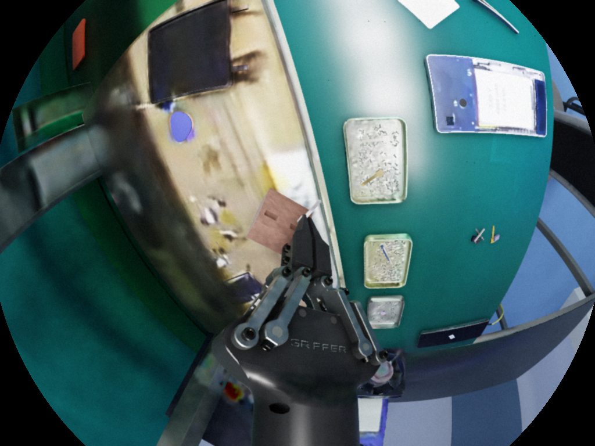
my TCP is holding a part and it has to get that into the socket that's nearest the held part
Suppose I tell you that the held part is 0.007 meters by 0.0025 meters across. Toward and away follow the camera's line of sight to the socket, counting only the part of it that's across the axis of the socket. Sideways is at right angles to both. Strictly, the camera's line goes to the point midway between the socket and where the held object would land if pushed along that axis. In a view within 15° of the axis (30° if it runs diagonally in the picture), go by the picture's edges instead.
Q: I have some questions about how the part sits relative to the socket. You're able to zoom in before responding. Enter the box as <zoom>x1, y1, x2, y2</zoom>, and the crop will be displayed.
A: <zoom>260, 170, 360, 270</zoom>
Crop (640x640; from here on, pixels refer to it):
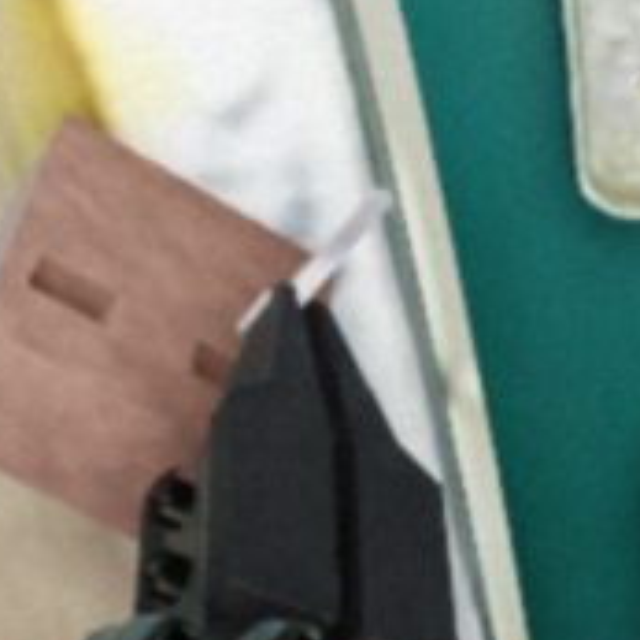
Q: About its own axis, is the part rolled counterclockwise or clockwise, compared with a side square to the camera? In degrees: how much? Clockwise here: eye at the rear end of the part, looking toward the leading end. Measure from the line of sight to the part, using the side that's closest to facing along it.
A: 28.0° counterclockwise
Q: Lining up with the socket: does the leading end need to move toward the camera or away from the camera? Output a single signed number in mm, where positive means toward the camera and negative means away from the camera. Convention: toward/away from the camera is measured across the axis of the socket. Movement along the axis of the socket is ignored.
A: 5.4
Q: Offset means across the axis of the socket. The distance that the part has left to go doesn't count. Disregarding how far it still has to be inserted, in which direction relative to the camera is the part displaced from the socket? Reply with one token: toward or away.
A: away
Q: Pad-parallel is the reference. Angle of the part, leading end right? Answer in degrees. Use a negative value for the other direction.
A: -1.3
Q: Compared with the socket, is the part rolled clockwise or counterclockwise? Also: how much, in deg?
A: 8.1° counterclockwise
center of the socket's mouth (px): (230,375)
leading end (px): (260,339)
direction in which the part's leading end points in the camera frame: [-0.54, 0.63, 0.56]
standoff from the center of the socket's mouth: 3.8 mm
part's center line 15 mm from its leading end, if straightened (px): (322,266)
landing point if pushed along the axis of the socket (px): (245,357)
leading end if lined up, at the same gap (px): (245,357)
